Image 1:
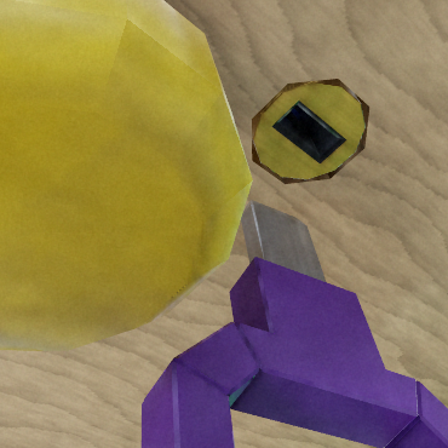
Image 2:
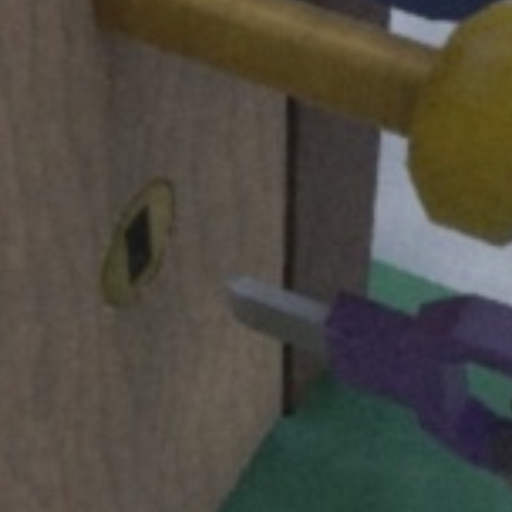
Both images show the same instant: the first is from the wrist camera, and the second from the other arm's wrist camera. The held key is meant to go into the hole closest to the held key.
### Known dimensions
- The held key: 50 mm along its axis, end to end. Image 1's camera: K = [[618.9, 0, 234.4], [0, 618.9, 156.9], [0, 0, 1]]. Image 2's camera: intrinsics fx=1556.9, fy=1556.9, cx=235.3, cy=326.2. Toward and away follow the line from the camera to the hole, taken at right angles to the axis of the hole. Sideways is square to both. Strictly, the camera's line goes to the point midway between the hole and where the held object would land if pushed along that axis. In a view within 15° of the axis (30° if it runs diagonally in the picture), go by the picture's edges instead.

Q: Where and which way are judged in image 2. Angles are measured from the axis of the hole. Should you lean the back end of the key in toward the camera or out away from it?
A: away
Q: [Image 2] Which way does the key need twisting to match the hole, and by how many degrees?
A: Clockwise, 15°
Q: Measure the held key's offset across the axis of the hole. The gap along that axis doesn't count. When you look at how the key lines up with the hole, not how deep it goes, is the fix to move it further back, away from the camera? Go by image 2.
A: Yes
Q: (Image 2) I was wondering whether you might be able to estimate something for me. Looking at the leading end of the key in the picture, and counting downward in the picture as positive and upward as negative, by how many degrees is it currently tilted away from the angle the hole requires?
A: +3°
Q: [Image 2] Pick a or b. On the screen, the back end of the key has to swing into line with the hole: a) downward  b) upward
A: a
